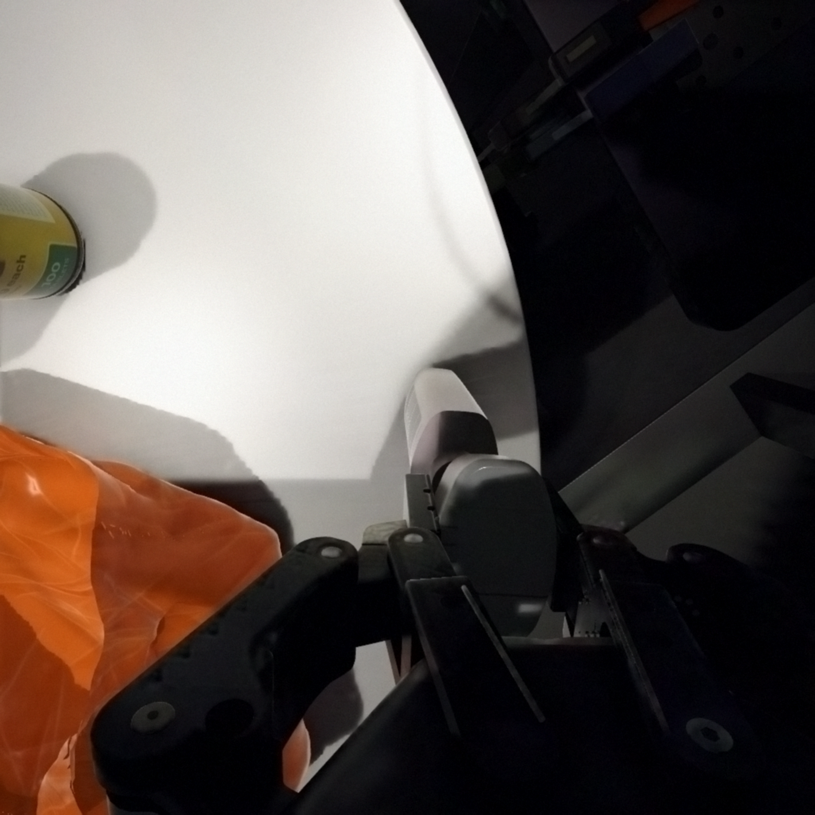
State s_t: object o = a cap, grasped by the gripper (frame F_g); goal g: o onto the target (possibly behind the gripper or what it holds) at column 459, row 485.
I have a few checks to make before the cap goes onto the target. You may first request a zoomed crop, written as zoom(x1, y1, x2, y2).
zoom(320, 380, 600, 660)
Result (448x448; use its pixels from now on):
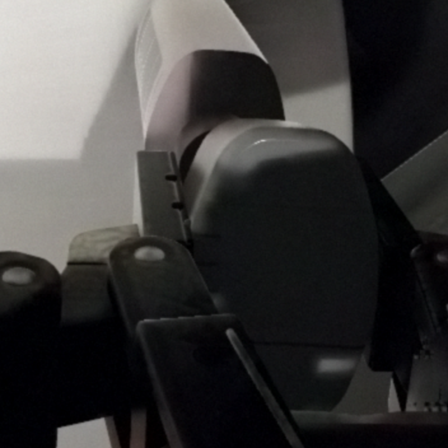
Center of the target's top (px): (222, 169)
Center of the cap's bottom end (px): (258, 247)
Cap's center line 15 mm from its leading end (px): (275, 268)
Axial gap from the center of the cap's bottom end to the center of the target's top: 29.4 mm
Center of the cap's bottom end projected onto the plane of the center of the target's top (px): (235, 184)
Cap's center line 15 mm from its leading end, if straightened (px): (272, 289)

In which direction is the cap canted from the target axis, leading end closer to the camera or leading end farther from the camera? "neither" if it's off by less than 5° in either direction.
Farther

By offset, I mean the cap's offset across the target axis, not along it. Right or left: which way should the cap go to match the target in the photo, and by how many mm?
Left, 1.6 mm

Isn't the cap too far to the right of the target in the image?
Yes

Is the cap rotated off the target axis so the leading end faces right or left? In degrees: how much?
5.9° left

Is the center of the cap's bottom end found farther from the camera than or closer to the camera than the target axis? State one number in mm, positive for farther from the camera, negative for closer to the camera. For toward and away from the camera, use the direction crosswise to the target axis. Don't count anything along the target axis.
4.1

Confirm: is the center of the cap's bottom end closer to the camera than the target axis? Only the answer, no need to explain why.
No
